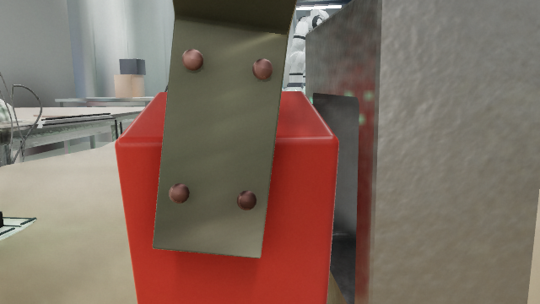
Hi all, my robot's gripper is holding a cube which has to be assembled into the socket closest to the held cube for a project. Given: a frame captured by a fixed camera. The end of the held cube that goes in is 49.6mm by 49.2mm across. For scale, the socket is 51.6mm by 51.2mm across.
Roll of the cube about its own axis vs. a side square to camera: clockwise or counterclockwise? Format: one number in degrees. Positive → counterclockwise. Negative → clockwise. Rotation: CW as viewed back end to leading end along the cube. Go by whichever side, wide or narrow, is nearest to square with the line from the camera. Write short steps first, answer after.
Across its leading end, its midline runs from [311, 254] to [319, 108]
Square to the camera, that would run from [318, 269] to [311, 107]
So it's rolled about 27° clockwise
So: -27
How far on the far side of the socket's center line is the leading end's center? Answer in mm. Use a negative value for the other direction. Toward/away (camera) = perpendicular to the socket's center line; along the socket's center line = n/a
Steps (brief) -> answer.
Leading end at [315, 187], socket at [329, 184]
Gap along the axis ≈ 2.9 mm
Pushed straight in, it lands at [324, 186]
Its miss has a component of 4.9 px away from the camera
Scale that way ≈ 0.76 px/mm
Offset = 4.9 / 0.76 = 6.4 mm
So: 6.4
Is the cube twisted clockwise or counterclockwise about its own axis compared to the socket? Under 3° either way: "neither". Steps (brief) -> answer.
Across its leading end, its midline runs from [311, 254] to [319, 108]
Matched to the socket, that would run from [314, 262] to [316, 106]
So it's rolled about 11° clockwise
So: Clockwise
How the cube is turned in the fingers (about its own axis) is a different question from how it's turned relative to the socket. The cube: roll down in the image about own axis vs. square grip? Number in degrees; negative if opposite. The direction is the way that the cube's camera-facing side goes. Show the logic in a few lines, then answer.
Across its leading end, its midline runs from [311, 254] to [319, 108]
Square in the fingers, that would run from [315, 263] to [315, 106]
So it's rolled about 13° down in the image
So: 13
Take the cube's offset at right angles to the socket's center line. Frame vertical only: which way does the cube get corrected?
Toward the top
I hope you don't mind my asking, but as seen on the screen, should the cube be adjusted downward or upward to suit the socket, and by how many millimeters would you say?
Upward, 0.7 mm
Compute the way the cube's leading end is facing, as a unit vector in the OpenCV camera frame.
[1.00, -0.02, 0.08]
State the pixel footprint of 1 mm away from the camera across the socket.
0.8
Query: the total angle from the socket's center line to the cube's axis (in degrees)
0
